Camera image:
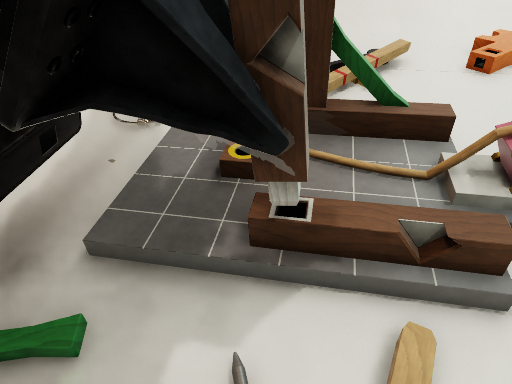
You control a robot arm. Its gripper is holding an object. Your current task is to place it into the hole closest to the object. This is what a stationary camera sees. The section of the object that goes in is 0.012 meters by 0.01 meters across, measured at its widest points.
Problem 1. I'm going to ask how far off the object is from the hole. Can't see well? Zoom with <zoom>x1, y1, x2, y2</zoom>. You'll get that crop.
<zoom>250, 130, 350, 230</zoom>
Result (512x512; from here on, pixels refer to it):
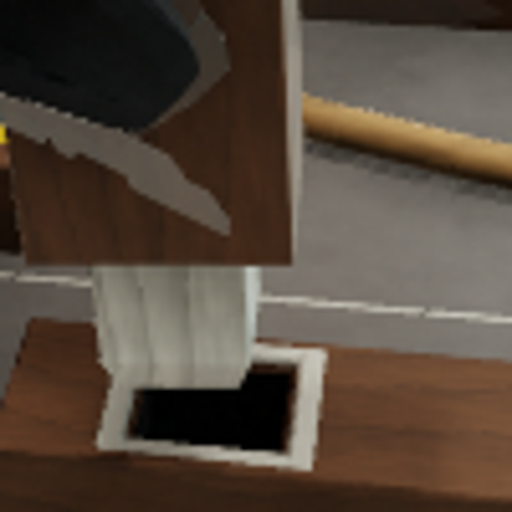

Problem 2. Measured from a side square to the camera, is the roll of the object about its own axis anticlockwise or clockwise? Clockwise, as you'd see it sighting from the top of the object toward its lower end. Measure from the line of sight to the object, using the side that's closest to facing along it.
clockwise

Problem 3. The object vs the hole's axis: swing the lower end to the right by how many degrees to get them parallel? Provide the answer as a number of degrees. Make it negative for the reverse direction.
-4

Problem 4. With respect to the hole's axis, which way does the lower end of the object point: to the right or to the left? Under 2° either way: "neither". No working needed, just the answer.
right

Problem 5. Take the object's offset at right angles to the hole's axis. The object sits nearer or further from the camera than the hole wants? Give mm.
Nearer, 3.0 mm.

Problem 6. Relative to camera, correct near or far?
Far
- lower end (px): (184, 358)
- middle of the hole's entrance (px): (213, 398)
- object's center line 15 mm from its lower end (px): (170, 209)
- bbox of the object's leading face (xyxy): [114, 325, 251, 392]
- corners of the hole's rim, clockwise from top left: (146, 349), (297, 363), (285, 450), (126, 433)
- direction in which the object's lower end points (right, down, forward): [0.12, 0.79, 0.61]
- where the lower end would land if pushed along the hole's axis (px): (183, 420)
